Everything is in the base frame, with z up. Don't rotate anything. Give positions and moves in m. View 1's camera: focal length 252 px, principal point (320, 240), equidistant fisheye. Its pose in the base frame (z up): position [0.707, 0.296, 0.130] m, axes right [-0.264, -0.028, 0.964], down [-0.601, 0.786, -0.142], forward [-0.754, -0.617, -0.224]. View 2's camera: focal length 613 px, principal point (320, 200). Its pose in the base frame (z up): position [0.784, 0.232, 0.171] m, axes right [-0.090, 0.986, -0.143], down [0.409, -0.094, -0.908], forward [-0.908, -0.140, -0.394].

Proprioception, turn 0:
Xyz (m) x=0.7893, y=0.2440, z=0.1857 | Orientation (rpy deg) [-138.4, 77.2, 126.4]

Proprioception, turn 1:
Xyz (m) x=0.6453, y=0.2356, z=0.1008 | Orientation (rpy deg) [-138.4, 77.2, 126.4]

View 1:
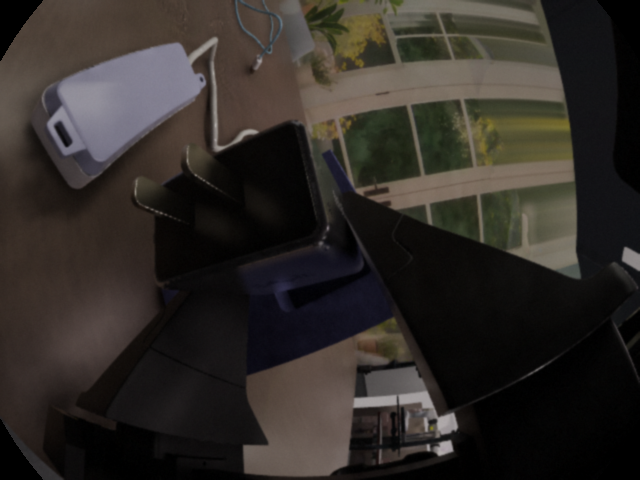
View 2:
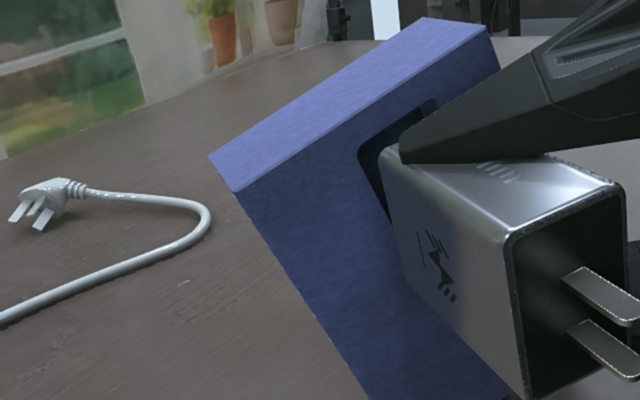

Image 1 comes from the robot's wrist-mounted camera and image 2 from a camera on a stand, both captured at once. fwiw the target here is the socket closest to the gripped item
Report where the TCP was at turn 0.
x=0.7893, y=0.2440, z=0.1857
